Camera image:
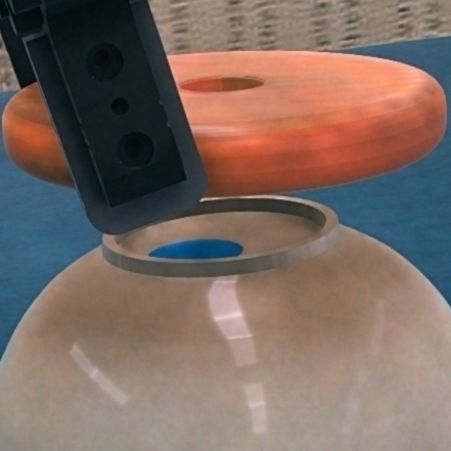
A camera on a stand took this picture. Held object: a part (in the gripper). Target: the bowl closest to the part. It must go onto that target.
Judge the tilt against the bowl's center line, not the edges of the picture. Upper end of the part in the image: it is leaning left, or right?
right
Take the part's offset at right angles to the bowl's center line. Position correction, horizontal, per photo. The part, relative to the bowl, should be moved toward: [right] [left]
Left
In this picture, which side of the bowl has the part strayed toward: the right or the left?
It has strayed toward the right.
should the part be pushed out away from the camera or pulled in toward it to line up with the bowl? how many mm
pushed out away from the camera, 15.3 mm
